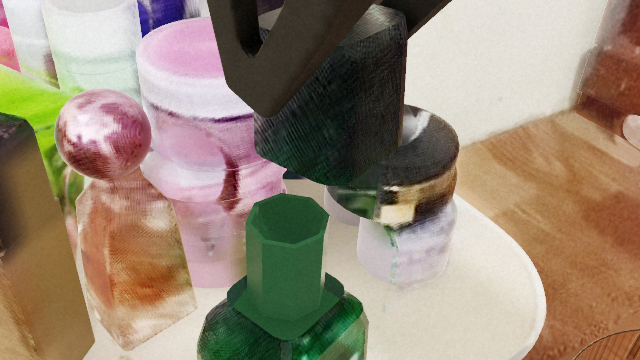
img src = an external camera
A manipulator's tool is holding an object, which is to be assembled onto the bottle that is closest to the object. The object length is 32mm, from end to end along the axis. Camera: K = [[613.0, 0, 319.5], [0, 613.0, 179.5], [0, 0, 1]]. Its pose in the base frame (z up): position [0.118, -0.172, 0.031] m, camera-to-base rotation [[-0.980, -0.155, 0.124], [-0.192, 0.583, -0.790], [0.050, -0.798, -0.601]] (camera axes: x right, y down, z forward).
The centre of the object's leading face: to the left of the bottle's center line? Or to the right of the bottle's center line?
right

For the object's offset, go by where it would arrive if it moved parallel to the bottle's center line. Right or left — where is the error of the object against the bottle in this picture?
Right

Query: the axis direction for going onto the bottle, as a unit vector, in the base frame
[0.00, 0.00, -1.00]

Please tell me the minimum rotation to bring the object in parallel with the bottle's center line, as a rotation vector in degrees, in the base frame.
[-3, -3, 0]

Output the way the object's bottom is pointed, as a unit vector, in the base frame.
[-0.06, 0.05, -1.00]

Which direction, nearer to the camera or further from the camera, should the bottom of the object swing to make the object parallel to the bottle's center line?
further

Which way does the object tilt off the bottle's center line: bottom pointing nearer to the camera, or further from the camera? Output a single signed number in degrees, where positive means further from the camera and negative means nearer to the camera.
-3.1

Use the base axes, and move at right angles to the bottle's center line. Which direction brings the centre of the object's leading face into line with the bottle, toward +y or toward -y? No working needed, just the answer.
-y

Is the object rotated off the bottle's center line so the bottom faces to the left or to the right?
right

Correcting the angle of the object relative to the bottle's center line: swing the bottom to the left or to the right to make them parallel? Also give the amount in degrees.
2.7 degrees left

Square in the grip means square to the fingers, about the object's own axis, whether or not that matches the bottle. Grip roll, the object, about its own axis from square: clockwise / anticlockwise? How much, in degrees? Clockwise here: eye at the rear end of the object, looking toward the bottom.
3.5 degrees anticlockwise

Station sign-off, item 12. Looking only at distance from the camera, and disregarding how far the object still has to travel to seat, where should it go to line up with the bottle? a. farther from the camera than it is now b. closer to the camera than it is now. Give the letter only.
a

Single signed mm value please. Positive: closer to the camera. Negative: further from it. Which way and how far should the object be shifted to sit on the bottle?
-4

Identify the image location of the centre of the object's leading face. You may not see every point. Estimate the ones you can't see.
[328, 144]

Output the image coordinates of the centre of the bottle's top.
[288, 219]

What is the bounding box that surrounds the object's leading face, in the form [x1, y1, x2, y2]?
[244, 105, 410, 192]

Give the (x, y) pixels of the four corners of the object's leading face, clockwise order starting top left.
[244, 149], [322, 105], [410, 139], [336, 192]

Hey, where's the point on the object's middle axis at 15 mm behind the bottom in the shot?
[329, 88]

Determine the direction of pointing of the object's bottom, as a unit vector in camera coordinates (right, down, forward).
[0.00, 0.83, 0.56]

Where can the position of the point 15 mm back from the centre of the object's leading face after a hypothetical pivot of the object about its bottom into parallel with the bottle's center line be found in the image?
[332, 90]

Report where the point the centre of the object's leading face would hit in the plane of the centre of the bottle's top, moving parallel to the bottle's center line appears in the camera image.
[322, 230]
